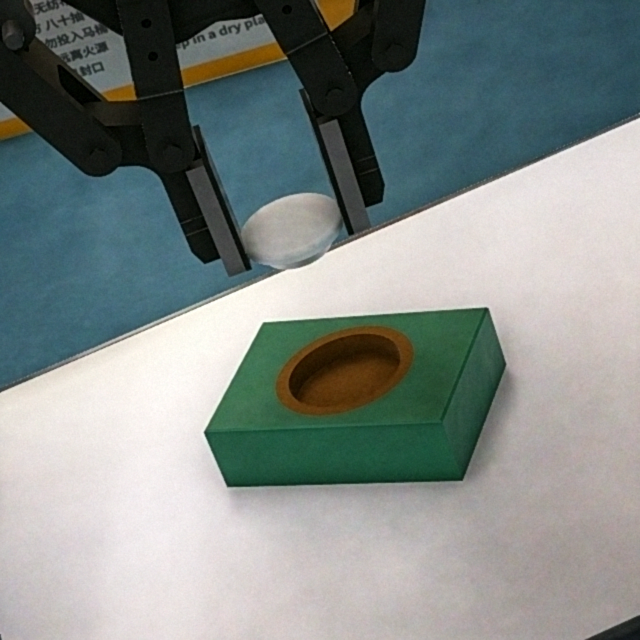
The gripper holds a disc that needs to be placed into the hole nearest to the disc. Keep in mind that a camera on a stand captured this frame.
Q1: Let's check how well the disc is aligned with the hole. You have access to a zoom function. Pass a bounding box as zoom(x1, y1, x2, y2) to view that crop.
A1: zoom(170, 220, 480, 530)
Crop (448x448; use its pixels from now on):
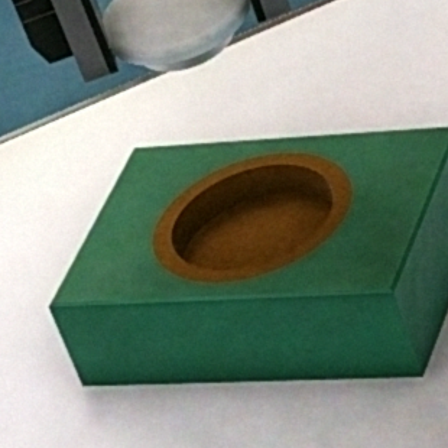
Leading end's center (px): [185, 40]
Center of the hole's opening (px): [251, 216]
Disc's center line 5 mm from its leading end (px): [178, 19]
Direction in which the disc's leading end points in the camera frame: [0.28, 0.77, 0.58]
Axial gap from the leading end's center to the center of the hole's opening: 33.4 mm
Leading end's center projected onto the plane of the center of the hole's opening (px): [237, 178]
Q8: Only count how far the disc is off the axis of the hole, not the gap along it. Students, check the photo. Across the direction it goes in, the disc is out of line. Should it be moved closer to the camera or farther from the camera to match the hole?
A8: Closer
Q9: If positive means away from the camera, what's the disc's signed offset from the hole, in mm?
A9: +14.2 mm
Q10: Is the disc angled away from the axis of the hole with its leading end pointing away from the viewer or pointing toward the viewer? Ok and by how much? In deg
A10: Away, 3°
